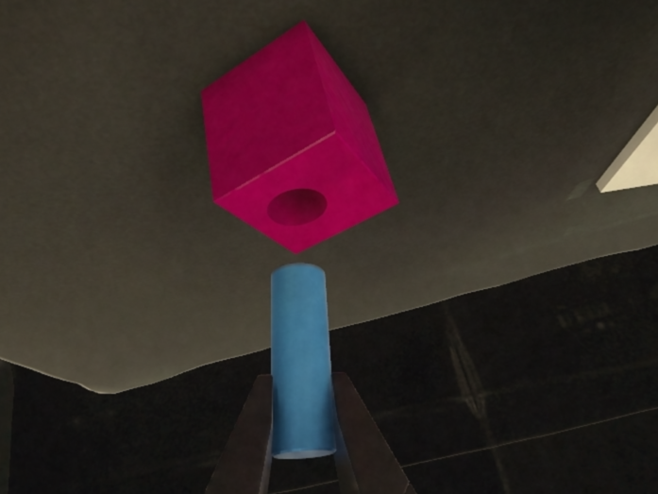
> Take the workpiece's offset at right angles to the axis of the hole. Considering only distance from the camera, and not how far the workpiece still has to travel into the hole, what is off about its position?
It is too close to the camera
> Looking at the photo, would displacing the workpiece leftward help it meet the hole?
No
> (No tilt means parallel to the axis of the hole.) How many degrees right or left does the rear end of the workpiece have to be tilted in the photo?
8° right.
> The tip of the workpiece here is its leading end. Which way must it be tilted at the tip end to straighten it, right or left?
left
